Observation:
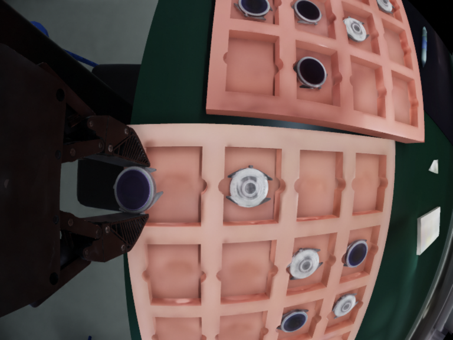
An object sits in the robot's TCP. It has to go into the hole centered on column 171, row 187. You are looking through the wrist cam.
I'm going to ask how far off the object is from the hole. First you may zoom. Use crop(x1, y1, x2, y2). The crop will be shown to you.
crop(60, 100, 290, 330)
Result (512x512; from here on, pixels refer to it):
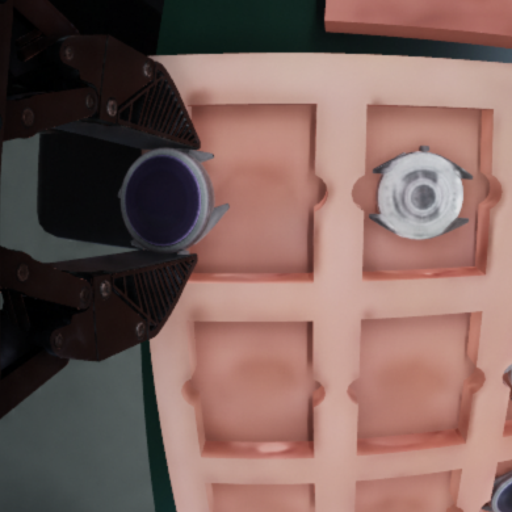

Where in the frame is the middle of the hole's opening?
(247, 195)

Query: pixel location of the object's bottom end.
(173, 200)

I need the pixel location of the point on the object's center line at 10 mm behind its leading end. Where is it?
(160, 200)

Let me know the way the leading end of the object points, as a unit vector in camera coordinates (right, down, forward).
[0.11, 0.11, 0.99]

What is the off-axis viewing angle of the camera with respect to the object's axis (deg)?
29 deg

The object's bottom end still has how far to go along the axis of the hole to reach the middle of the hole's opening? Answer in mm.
Can't tell exactly from nearly end-on: roughly 10 to 33 mm. A side view would settle it.

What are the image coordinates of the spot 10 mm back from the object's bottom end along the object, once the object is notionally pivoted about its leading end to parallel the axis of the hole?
(166, 204)

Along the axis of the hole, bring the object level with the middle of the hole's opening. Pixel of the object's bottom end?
(182, 195)

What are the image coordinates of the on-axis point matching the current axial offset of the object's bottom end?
(243, 201)

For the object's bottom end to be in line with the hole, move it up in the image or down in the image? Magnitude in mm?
0 mm

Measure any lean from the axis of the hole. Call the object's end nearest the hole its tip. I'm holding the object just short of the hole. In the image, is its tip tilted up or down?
Down

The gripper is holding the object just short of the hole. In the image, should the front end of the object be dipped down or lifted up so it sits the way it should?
up

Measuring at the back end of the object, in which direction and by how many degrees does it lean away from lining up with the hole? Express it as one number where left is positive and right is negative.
+14°
